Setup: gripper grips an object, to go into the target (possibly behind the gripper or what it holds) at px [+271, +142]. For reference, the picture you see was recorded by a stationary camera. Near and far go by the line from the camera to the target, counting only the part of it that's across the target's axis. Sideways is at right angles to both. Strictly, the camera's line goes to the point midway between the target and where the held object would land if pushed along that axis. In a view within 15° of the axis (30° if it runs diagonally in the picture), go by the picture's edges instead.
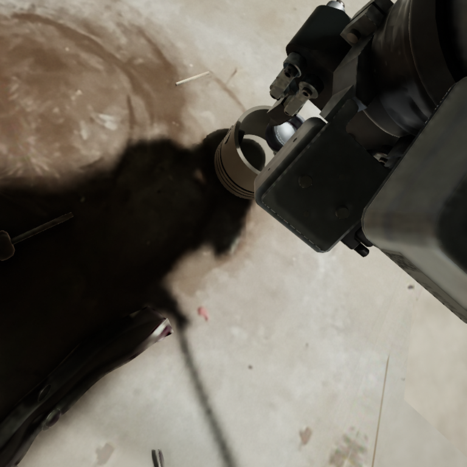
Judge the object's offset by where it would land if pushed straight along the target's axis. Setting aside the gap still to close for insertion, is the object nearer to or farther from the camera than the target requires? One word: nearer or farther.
farther

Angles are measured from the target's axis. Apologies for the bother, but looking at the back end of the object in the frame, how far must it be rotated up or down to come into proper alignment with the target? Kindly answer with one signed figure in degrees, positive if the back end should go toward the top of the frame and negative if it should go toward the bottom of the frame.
+4.0°
